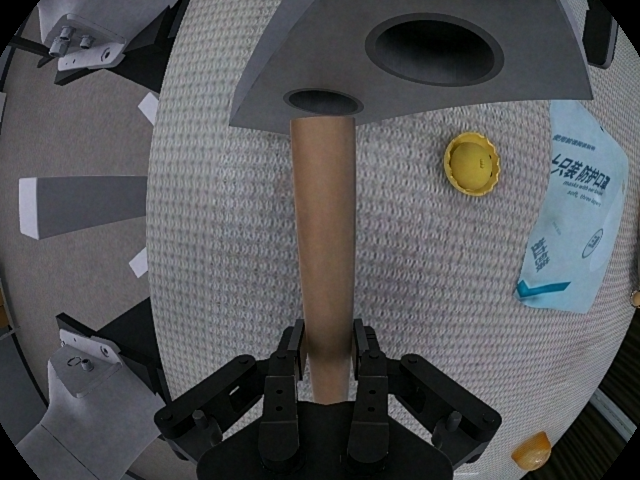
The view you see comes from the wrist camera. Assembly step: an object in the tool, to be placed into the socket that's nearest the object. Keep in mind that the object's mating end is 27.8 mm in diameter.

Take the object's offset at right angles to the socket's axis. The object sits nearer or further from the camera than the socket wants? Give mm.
Further, 4.7 mm.

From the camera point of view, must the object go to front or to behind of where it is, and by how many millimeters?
To front, 4.7 mm

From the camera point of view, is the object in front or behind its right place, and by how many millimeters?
Behind, 4.7 mm

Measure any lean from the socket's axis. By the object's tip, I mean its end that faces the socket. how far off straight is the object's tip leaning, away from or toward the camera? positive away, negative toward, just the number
-12°

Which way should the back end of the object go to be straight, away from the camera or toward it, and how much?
Toward the camera, 12 degrees.

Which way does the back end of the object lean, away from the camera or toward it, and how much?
Away from the camera, 12 degrees.

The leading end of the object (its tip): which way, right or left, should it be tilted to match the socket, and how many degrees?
Right, 9°

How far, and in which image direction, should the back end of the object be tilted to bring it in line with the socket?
9° to the left
